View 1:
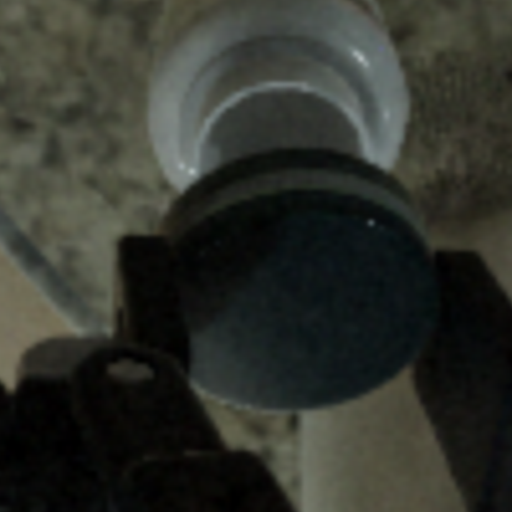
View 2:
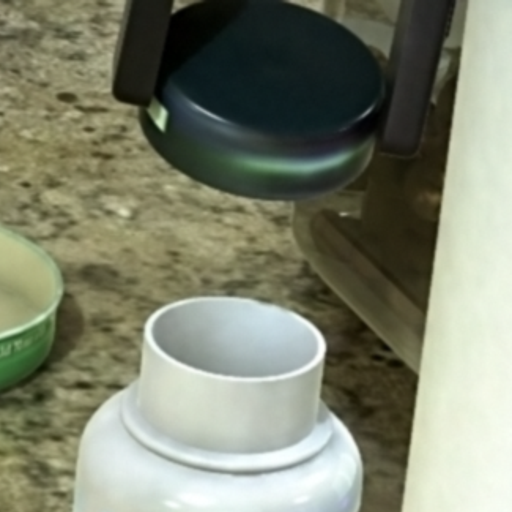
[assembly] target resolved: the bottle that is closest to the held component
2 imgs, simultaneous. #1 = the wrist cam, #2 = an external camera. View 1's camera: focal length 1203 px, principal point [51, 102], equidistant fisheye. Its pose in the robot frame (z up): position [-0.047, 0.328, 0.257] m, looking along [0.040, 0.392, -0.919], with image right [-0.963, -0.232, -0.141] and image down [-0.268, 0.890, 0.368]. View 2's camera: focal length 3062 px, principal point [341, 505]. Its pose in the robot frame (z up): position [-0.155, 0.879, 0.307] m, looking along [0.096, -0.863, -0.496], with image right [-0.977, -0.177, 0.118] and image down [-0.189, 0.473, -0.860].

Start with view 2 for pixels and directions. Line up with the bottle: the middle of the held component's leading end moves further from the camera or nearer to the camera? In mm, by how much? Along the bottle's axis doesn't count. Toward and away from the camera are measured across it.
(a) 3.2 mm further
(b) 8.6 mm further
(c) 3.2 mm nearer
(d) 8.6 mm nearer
c
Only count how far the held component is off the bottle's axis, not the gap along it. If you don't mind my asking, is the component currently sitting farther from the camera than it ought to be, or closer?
farther
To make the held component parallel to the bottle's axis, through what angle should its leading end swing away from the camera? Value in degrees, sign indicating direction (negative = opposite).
-12.9
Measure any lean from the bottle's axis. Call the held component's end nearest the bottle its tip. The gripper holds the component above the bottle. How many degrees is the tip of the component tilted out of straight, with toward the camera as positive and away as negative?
-12.9°
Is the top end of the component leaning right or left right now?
Right
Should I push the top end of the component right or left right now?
Left
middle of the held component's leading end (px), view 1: [290, 256]
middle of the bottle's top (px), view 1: [282, 166]
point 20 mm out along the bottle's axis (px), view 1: [286, 219]
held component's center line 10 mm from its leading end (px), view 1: [295, 305]
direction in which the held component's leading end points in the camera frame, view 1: [0.08, -0.57, 0.82]
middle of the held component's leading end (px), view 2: [255, 127]
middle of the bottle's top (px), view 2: [235, 337]
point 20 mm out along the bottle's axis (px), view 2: [247, 233]
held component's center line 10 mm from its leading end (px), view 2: [265, 79]
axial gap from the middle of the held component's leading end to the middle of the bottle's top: 38.1 mm
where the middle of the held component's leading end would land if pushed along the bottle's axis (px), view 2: [232, 329]
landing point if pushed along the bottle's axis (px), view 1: [281, 149]
